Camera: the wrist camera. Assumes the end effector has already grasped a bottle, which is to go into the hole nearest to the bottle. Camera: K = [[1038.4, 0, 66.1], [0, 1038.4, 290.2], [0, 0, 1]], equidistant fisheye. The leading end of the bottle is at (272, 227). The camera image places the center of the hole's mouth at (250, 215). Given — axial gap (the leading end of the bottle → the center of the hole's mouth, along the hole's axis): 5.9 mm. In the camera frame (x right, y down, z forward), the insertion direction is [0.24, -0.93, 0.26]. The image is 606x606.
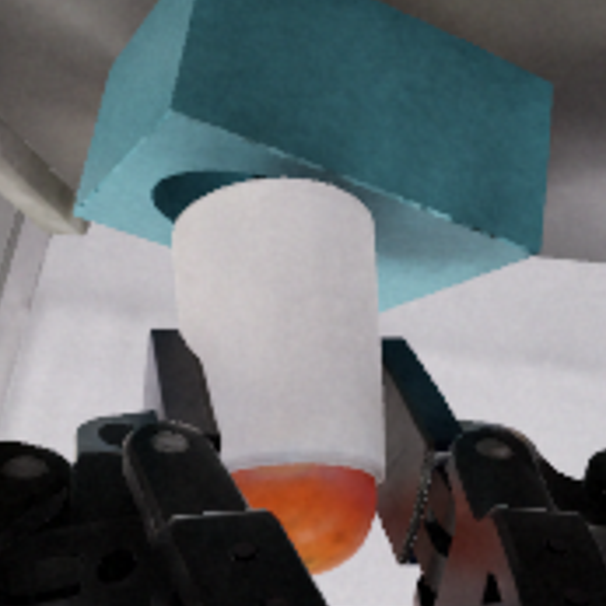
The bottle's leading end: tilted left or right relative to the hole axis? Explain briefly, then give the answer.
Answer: Leading end at (272, 227)
50 mm back along its center line: (287, 516)
If it were straight, that would be at (212, 516)
The difference has a component of 71.7 px right
At about 6.37 px/mm, that's 71.7 / 6.37 = 11.3 mm
Its rear end leans asin(11.3 / 50) = 13° that way, so its leading end points left
So: left
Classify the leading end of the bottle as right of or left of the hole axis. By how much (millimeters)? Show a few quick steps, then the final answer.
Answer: Leading end at (272, 227), hole at (250, 215)
Gap along the axis ≈ 5.9 mm
Pushed straight in, it lands at (278, 196)
Its miss has a component of 23.7 px right
Scale that way ≈ 5.59 px/mm
Offset = 23.7 / 5.59 = 4.2 mm
So: 4.2 mm right
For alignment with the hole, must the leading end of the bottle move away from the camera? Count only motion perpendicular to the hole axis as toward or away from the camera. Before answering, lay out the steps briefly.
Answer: Leading end at (272, 227), hole at (250, 215)
Gap along the axis ≈ 5.9 mm
Pushed straight in, it lands at (278, 196)
Its miss has a component of 24.6 px toward the camera
Scale that way ≈ 2.12 px/mm
Offset = 24.6 / 2.12 = 11.6 mm
So: yes
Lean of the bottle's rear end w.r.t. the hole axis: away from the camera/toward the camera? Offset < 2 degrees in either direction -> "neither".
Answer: toward
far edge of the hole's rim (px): (244, 249)
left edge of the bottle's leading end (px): (172, 227)
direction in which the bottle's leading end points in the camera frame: [0.03, -0.90, 0.44]
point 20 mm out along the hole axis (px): (229, 318)
